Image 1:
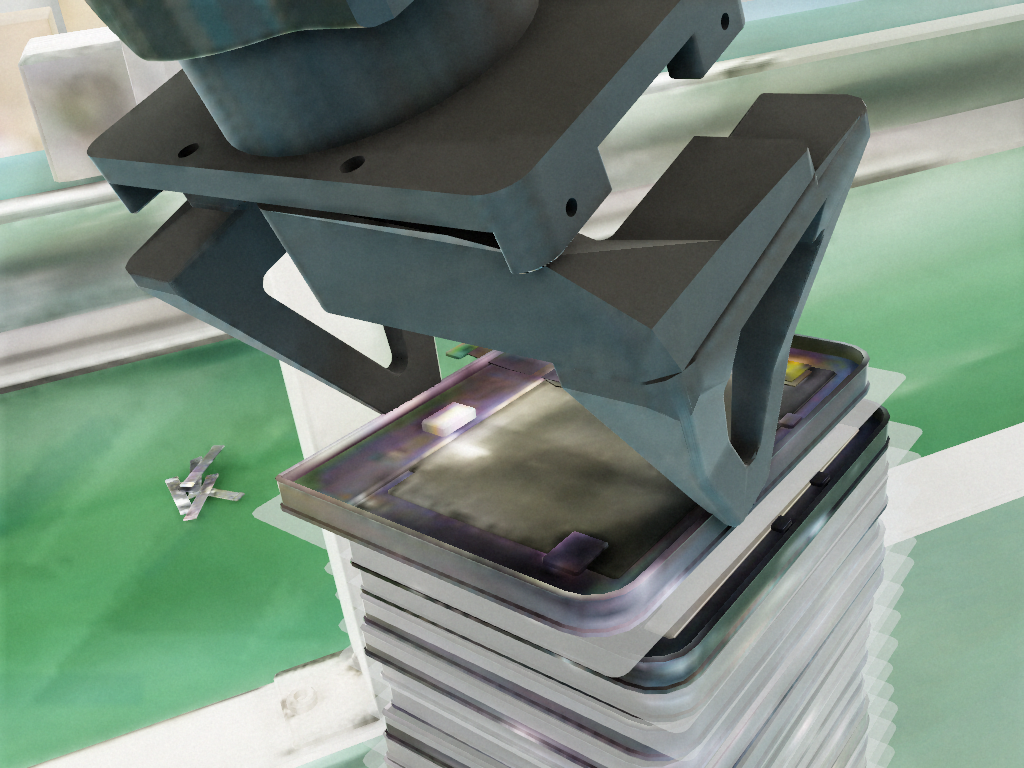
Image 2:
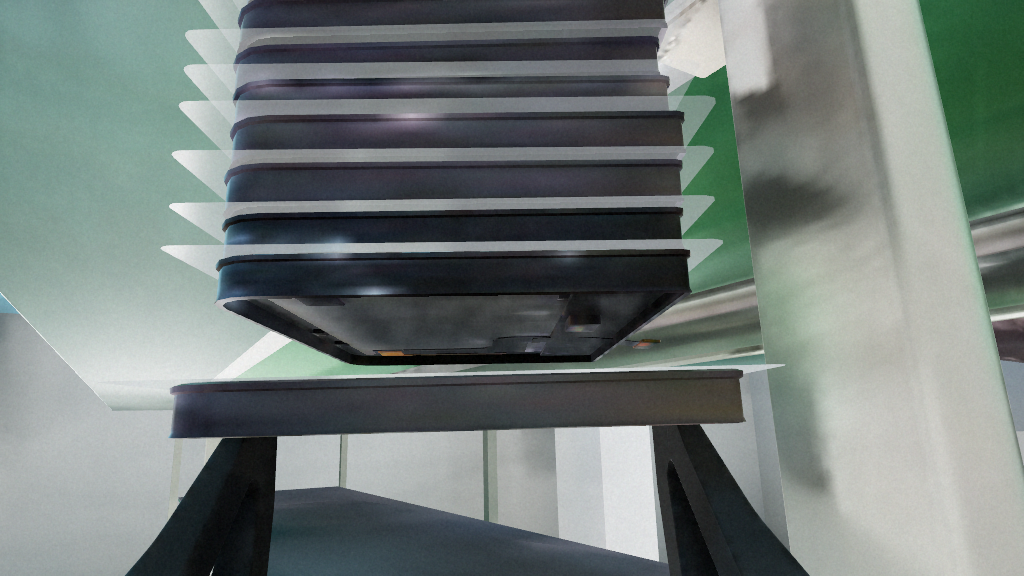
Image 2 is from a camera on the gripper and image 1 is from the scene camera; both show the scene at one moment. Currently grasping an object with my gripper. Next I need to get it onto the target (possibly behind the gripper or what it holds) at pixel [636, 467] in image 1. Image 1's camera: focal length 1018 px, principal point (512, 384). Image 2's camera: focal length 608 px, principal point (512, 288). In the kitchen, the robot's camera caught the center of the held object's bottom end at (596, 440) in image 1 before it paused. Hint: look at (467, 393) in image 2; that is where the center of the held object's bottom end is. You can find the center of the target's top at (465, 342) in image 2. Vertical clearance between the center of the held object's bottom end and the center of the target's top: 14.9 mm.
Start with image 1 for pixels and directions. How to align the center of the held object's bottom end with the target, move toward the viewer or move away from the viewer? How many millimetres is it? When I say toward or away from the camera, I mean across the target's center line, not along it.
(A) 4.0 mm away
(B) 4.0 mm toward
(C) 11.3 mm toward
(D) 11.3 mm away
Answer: D
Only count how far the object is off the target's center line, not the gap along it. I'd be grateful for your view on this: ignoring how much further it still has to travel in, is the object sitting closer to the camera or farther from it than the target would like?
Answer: closer
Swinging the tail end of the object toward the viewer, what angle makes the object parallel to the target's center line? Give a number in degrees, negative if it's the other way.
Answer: 1
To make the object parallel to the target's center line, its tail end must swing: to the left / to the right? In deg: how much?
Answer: 0°
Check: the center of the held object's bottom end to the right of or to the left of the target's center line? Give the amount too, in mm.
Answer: Left, 9.4 mm
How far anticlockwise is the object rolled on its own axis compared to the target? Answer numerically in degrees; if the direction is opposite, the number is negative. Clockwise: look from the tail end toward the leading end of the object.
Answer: -1
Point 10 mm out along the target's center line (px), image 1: (634, 432)
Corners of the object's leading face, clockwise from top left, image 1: (246, 514), (583, 312), (909, 375), (619, 682)
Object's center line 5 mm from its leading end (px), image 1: (594, 422)
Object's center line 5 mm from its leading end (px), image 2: (467, 414)
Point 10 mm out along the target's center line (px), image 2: (465, 378)
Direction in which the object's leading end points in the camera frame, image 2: [-0.03, -0.98, 0.22]
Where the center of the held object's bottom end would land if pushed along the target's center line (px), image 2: (466, 334)
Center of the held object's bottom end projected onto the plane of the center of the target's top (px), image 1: (600, 493)
